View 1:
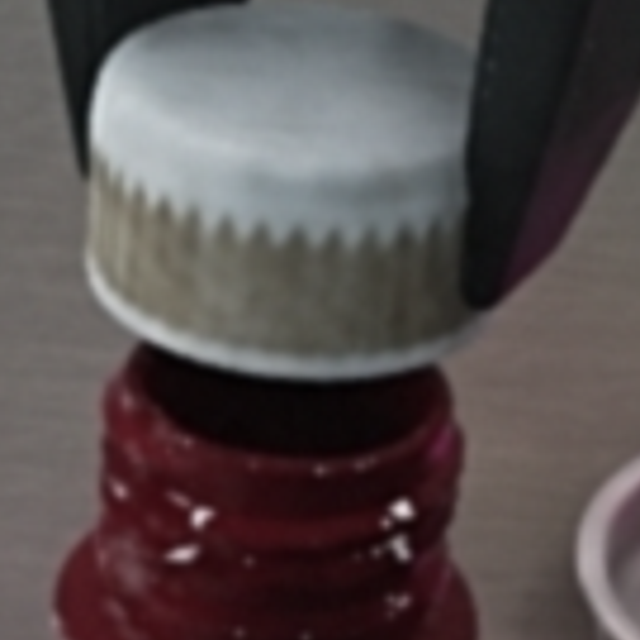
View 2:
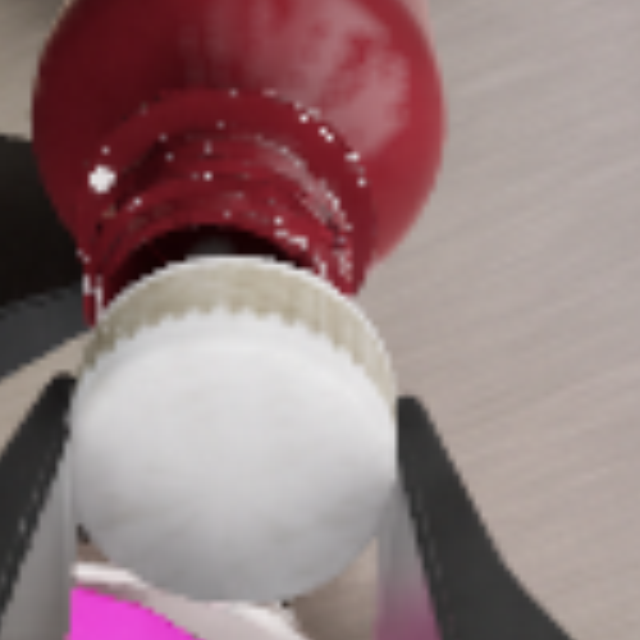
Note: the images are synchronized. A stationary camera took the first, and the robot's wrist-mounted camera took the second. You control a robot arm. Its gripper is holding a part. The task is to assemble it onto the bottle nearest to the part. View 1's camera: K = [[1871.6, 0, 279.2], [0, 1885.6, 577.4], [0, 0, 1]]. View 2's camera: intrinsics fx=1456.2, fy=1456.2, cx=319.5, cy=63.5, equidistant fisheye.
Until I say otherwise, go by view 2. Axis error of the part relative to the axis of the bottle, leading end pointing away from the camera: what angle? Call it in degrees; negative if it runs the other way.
1
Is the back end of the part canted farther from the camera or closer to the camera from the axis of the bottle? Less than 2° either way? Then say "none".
none
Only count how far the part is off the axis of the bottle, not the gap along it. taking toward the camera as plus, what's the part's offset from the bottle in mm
-4.4 mm
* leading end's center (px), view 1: [295, 274]
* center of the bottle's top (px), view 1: [289, 378]
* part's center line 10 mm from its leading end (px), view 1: [306, 145]
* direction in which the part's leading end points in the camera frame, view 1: [-0.07, 0.80, 0.60]
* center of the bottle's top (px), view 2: [212, 322]
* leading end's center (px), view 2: [235, 394]
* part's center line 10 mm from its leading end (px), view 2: [229, 453]
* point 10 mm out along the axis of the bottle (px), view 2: [205, 377]
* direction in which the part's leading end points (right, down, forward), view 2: [0.00, -0.33, 0.94]
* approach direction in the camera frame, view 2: [0.00, -0.35, 0.94]
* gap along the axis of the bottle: 5.7 mm
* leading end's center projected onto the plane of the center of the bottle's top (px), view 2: [238, 362]
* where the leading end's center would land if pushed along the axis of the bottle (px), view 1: [288, 343]
